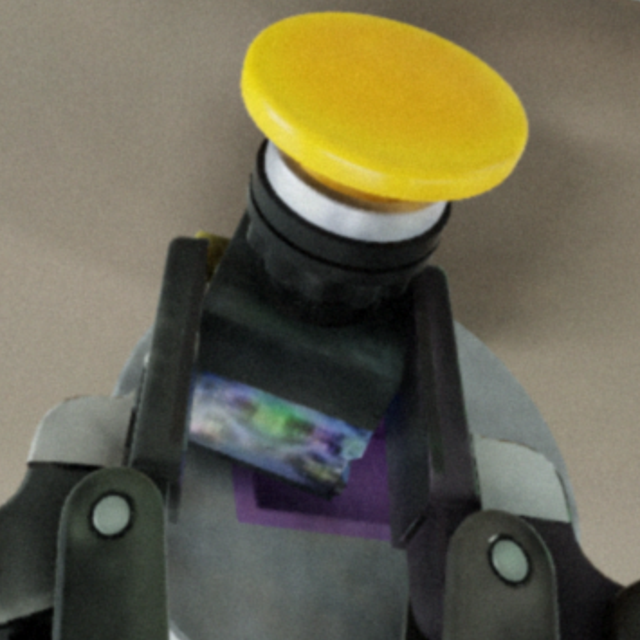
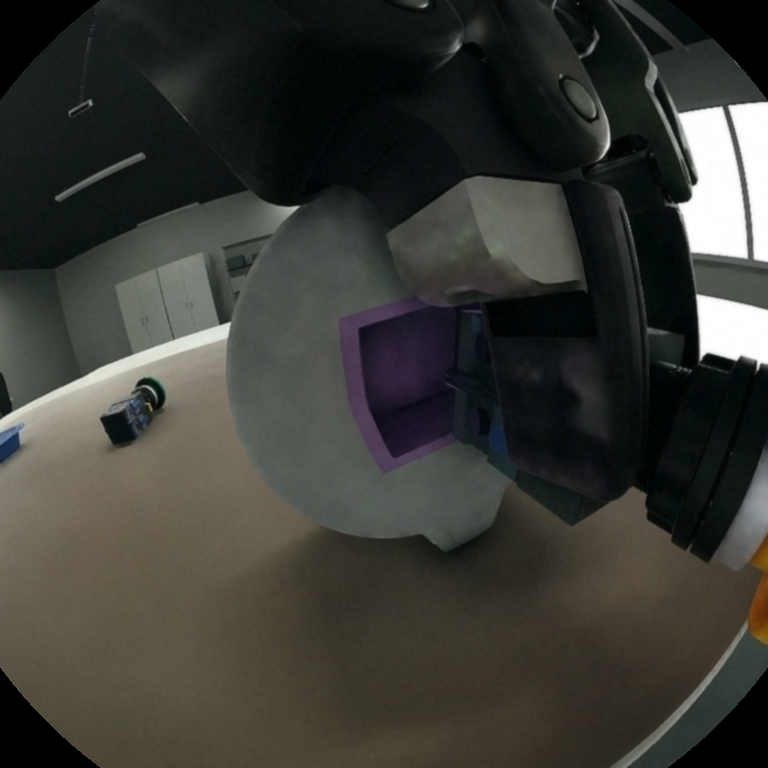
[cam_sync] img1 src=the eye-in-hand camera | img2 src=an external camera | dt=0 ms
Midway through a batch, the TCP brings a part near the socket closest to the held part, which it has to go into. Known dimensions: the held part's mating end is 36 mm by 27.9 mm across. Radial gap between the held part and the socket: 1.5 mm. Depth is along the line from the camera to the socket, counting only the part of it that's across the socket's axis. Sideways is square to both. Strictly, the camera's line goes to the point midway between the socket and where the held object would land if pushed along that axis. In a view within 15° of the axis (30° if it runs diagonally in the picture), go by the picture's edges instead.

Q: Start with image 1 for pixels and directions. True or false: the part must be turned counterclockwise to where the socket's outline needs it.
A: True
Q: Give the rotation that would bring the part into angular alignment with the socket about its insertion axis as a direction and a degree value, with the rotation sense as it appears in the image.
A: anticlockwise 15 deg
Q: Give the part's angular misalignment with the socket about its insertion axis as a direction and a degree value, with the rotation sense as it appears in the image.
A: clockwise 15 deg
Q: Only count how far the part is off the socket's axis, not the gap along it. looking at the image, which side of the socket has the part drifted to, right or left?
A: left
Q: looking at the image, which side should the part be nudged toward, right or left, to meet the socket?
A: right
